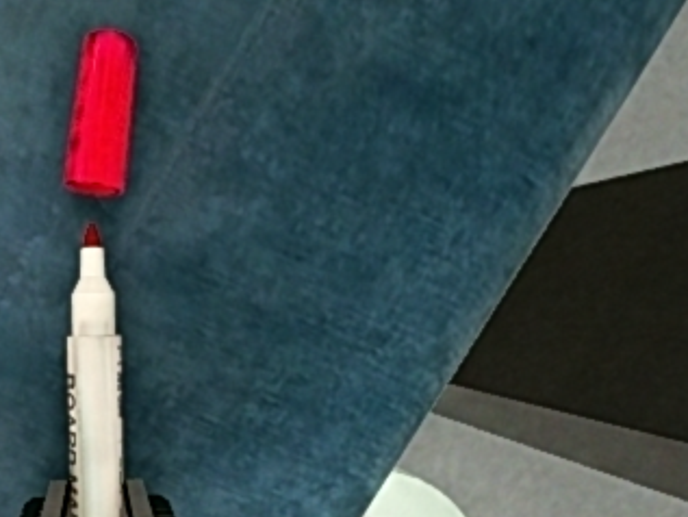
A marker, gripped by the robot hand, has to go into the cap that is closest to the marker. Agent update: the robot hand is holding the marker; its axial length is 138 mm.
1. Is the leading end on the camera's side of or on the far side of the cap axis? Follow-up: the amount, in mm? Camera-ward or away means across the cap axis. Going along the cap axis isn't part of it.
Can't tell exactly from this view: somewhere between 12.0 mm to the camera's side and 1.0 mm to the far side. I'd look again from closer, or from another side.
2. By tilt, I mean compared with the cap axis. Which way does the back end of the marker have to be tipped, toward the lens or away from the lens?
Away from the lens
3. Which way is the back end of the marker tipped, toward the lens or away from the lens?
Toward the lens
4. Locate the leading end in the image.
(91, 224)
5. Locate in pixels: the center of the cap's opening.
(93, 188)
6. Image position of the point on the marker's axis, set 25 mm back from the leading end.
(93, 311)
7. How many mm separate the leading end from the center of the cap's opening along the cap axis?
10.0 mm
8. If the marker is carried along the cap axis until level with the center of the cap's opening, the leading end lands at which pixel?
(95, 187)
